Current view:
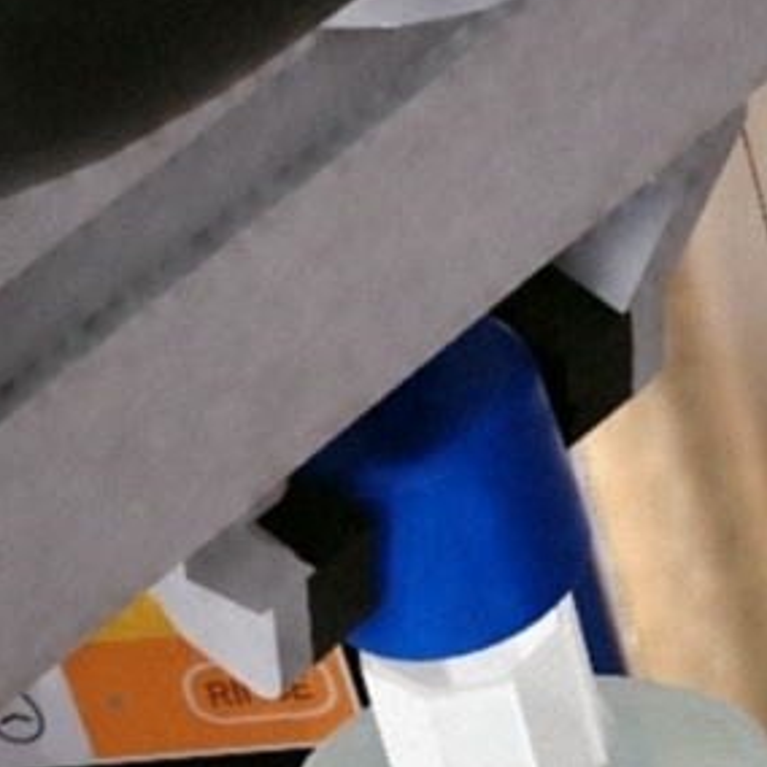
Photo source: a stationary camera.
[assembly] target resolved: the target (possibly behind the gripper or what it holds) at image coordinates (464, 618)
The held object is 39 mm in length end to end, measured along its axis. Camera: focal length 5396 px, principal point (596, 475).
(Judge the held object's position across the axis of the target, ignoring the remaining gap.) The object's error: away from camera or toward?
Away from the camera.
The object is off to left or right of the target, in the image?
Right
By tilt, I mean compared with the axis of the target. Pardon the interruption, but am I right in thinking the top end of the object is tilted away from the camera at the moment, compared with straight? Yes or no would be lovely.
Yes
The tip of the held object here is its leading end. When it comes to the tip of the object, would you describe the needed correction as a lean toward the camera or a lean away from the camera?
Away
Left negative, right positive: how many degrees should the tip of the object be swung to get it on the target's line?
-3.6°
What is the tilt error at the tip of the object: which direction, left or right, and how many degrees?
Right, 3.6°
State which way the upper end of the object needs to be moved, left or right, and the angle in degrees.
Right, 3.6 degrees
